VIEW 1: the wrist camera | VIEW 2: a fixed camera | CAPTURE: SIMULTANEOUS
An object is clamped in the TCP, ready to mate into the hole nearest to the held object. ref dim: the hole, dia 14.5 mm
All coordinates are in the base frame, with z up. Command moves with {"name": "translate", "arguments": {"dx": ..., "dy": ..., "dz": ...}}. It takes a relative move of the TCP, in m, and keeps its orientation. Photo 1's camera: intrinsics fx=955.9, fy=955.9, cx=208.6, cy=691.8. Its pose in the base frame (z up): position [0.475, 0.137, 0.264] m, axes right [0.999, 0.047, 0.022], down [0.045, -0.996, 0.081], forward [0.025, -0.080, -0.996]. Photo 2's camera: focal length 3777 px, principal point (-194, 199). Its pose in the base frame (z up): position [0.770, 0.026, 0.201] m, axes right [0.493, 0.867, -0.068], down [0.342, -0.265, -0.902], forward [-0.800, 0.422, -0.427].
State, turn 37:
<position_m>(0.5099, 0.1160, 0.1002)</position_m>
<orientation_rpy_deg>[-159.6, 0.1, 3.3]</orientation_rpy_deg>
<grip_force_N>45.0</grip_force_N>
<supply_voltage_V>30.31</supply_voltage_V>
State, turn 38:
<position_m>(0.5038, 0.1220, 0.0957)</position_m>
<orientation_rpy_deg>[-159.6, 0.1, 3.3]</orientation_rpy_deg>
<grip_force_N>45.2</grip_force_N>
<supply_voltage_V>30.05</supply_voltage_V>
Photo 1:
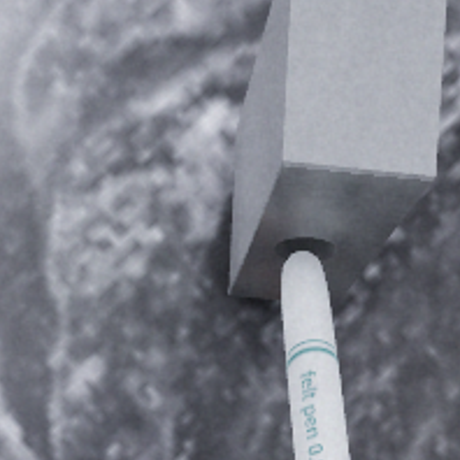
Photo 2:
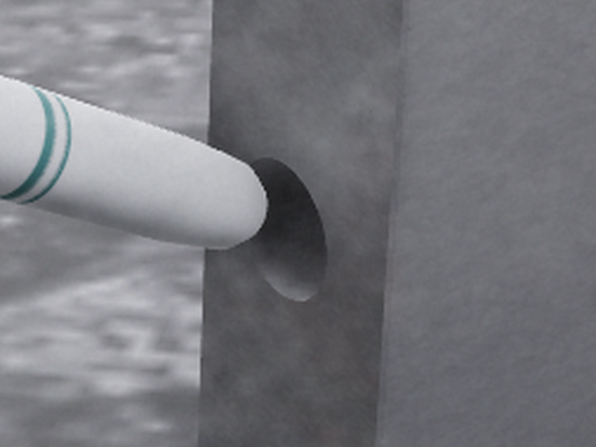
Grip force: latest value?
45.2 N

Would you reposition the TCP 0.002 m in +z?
{"name": "translate", "arguments": {"dx": 0.0000, "dy": 0.0000, "dz": 0.0020}}

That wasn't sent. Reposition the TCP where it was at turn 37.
{"name": "translate", "arguments": {"dx": 0.0061, "dy": -0.0060, "dz": 0.0045}}
